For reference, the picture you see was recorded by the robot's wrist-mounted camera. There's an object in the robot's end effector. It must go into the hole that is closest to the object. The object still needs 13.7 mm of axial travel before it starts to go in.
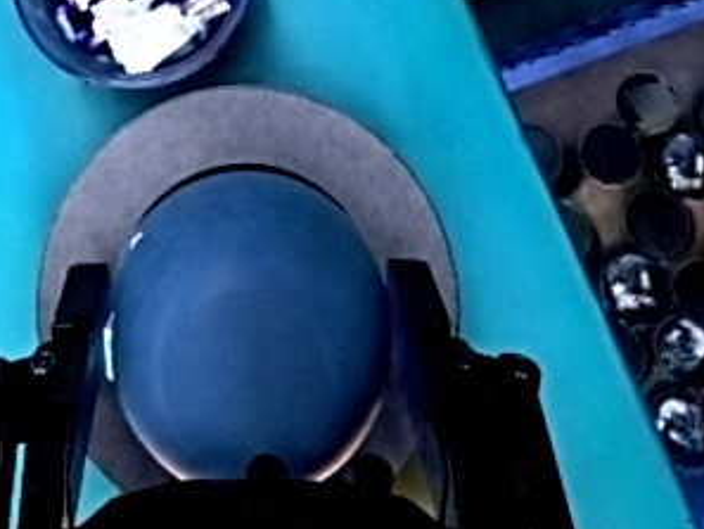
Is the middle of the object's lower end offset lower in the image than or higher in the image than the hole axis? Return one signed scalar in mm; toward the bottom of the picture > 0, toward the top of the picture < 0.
-1
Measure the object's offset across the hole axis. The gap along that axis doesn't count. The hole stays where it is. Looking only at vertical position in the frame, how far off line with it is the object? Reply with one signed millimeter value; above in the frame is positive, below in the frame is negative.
+1 mm
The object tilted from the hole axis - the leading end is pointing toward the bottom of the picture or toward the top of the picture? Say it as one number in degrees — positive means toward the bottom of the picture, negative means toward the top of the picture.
-4.2
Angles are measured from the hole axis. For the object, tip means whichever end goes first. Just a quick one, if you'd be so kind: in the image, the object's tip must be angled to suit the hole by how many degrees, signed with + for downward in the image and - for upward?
+4.2°
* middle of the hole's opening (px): (246,301)
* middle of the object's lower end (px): (247,312)
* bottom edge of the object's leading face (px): (248,460)
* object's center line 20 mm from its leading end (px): (250,350)
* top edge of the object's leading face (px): (246,170)
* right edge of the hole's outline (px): (380,302)
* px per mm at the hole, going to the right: 4.2
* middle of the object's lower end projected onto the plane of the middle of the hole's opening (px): (246,296)
